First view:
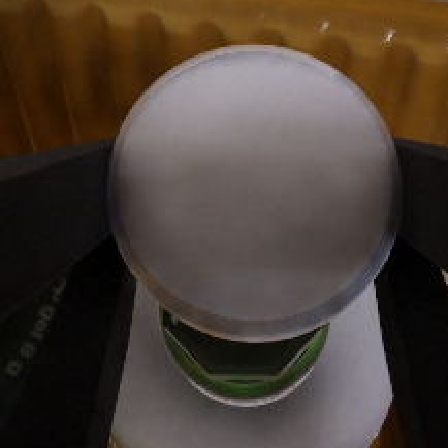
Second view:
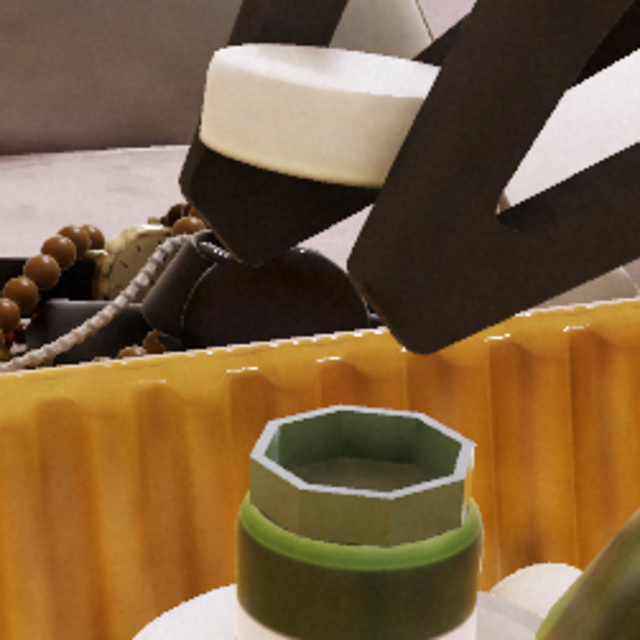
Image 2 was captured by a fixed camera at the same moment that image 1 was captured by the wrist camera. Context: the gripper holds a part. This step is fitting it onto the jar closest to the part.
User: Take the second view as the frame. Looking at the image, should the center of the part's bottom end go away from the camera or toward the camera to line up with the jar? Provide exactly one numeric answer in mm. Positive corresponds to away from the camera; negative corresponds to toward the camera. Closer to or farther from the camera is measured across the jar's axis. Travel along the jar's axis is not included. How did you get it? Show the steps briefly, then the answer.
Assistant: The second view: lower end at [346, 158], jar at [364, 448]
The first view: lower end at [253, 197], jar at [243, 291]
Let g be the gap along the axis, d the offset away from the second view's camera, and s the offset to the right in the second view
s ≈ -3.0 mm
In the second view it looks 31.2 mm out along the axis: 0.91 g + 0.41 d = 31.2
In the first view it looks 2.1 mm across the axis (right is positive): 0.75 d - 0.66 s = 2.1
Solving: g = 34.2 mm, d = 0.2 mm
Answer: -0.2

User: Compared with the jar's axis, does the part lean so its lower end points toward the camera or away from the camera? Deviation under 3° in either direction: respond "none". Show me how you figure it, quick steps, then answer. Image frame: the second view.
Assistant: Lower end at [346, 158]
10 mm back along its center line: [358, 65]
If it were straight, that would be at [349, 66]
The difference has a component of 1.7 px away from the camera
At about 2.18 px/mm, that's 1.7 / 2.18 = 0.8 mm
Its upper end leans asin(0.8 / 10) = 5° that way, so its lower end points toward the camera
Answer: Toward

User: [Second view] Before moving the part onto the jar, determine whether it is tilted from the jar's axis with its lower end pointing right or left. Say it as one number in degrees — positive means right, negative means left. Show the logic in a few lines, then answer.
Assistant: Lower end at [346, 158]
10 mm back along its center line: [358, 65]
If it were straight, that would be at [349, 66]
The difference has a component of 8.9 px right
At about 9.42 px/mm, that's 8.9 / 9.42 = 0.9 mm
Its upper end leans asin(0.9 / 10) = 5° that way, so its lower end points left
Answer: -5
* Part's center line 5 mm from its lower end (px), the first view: [253, 185]
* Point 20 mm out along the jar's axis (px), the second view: [370, 284]
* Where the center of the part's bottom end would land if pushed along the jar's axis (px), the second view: [338, 446]
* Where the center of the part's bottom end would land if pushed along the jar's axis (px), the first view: [255, 276]

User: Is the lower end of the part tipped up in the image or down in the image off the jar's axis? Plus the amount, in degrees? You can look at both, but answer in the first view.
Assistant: Up, 7°

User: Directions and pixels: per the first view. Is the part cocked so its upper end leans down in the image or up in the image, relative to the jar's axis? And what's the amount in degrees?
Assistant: Down, 7°
